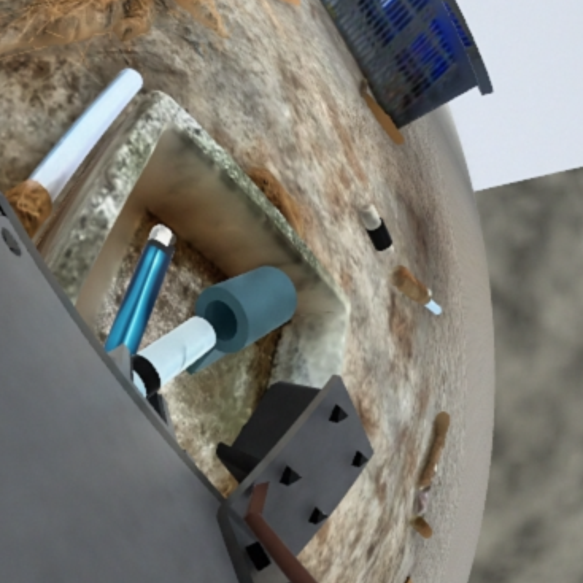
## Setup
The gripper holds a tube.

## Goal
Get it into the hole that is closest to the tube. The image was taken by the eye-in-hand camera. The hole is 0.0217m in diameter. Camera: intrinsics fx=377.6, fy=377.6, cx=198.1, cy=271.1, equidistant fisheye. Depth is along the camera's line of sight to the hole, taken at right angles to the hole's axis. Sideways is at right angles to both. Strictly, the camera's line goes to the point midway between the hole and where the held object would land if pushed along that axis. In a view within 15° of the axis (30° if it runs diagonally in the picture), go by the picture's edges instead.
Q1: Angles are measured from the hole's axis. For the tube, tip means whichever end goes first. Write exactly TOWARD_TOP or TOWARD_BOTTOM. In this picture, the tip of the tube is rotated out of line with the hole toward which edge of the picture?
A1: TOWARD_TOP

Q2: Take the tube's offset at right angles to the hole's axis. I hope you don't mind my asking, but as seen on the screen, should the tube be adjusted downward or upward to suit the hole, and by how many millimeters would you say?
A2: Upward, 1 mm

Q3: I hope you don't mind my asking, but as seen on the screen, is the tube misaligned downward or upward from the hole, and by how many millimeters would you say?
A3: Downward, 1 mm

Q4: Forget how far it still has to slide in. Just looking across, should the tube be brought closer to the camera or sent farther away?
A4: closer

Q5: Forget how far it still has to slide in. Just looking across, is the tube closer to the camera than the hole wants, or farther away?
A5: farther away

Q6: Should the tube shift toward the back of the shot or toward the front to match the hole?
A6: Toward the front
